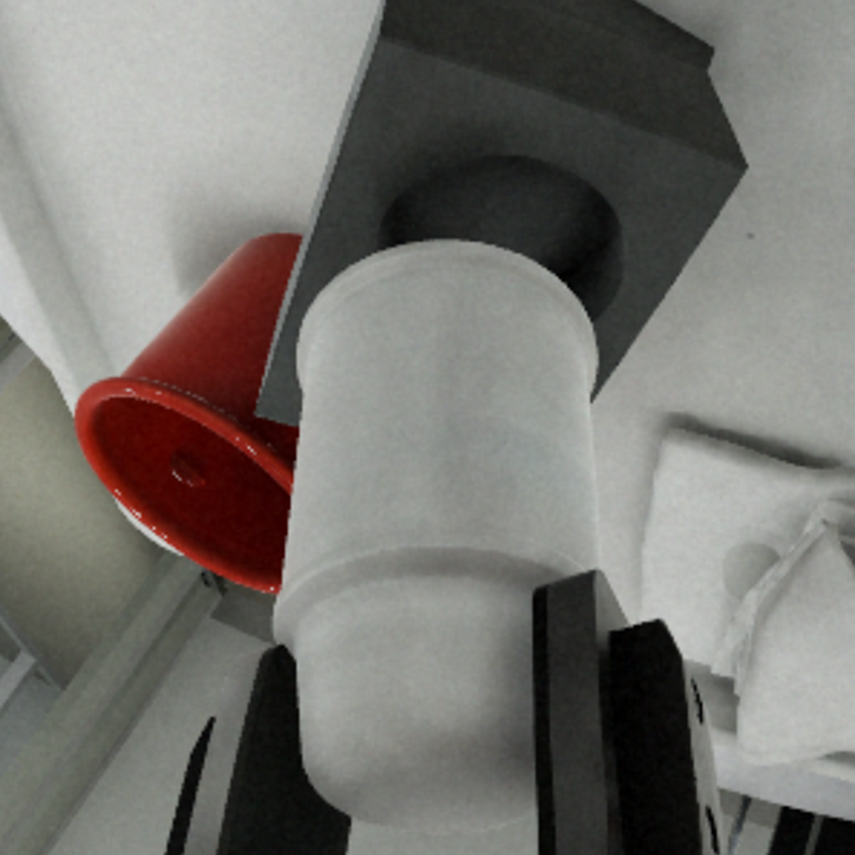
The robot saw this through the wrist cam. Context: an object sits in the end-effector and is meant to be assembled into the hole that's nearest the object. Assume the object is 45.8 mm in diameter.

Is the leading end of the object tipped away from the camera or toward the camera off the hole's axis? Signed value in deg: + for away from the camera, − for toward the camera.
+3
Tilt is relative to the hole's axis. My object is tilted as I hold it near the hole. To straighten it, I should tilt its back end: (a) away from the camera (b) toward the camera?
a
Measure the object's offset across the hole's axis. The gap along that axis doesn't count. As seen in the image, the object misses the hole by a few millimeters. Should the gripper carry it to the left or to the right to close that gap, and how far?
To the right, 8.8 mm
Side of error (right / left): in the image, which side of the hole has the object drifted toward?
Left
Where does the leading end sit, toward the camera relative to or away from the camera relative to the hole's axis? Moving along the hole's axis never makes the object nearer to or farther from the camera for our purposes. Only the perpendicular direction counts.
Toward
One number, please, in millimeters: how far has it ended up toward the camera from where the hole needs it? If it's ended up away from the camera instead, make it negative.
+8.7 mm
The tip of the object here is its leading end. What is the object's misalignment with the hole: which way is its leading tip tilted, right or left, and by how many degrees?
Left, 2 degrees
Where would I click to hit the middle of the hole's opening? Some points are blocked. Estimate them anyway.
(500, 262)
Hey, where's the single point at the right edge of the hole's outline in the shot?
(626, 265)
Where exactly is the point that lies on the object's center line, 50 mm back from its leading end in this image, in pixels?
(440, 648)
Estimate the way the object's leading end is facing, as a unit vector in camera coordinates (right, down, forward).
[0.09, -0.68, 0.73]
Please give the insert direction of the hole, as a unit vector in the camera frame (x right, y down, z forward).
[0.11, -0.71, 0.69]
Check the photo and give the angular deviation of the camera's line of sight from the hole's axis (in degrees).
38°
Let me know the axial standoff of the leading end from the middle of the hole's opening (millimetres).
35.7 mm
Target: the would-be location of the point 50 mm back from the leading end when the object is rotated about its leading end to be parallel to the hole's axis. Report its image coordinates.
(428, 656)
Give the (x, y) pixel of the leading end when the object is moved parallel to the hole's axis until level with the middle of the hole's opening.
(453, 224)
